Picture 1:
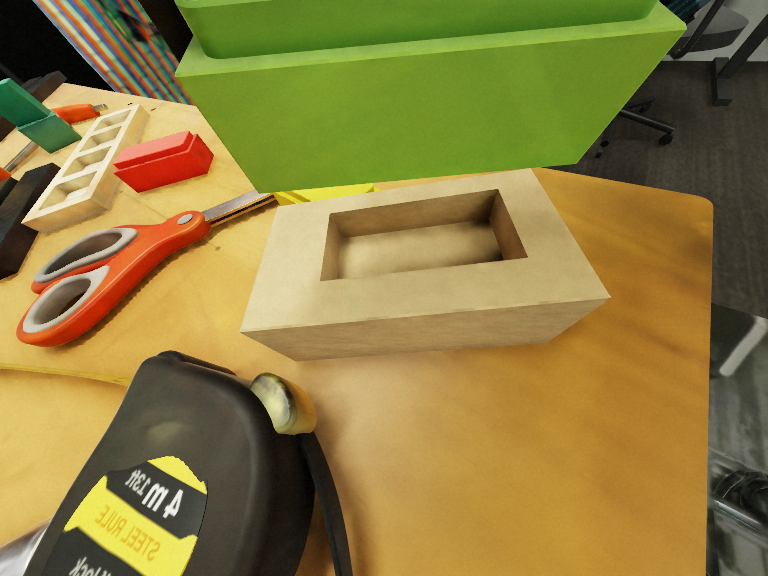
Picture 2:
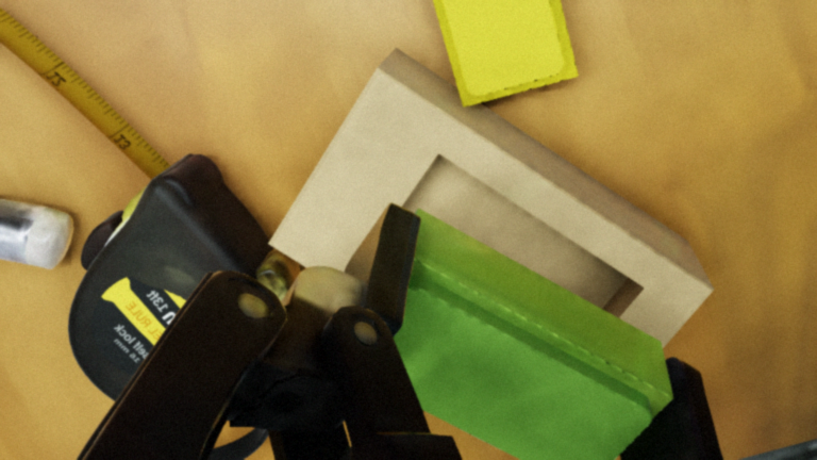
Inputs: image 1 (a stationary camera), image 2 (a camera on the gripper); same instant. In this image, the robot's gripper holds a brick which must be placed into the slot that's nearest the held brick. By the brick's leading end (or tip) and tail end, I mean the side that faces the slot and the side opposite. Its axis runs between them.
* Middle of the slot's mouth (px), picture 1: [414, 232]
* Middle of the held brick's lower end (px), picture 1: [408, 127]
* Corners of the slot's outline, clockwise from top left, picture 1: [328, 213], [497, 188], [529, 257], [320, 281]
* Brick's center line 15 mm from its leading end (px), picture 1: [413, 35]
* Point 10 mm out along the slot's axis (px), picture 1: [413, 209]
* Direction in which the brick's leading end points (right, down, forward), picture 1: [0.04, 0.38, 0.92]
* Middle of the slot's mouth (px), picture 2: [506, 268]
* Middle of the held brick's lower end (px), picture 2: [503, 324]
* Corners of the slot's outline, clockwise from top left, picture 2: [437, 152], [644, 287], [570, 376], [371, 250]
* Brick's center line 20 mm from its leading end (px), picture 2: [502, 381]
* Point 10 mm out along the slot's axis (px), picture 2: [506, 283]
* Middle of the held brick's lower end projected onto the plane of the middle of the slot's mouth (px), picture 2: [505, 269]
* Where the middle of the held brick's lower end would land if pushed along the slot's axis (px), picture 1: [413, 233]
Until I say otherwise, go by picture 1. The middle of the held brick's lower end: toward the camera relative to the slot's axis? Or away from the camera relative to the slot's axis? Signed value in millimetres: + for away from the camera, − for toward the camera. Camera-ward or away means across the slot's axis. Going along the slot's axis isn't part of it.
-0.4
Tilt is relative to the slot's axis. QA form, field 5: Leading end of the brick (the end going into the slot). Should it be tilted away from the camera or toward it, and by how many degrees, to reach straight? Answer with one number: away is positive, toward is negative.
-8°
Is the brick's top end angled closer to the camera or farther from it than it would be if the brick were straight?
It's angled closer to the camera.
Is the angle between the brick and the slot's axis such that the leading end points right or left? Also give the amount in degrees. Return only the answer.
Left, 6°
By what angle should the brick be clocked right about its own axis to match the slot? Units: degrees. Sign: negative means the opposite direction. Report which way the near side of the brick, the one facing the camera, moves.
-2
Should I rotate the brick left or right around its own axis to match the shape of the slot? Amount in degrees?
Left, 2°
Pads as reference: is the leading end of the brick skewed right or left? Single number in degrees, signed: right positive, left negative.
3
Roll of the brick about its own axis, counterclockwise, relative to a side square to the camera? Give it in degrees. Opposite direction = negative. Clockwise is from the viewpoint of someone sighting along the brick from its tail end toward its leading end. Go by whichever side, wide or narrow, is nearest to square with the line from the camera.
9
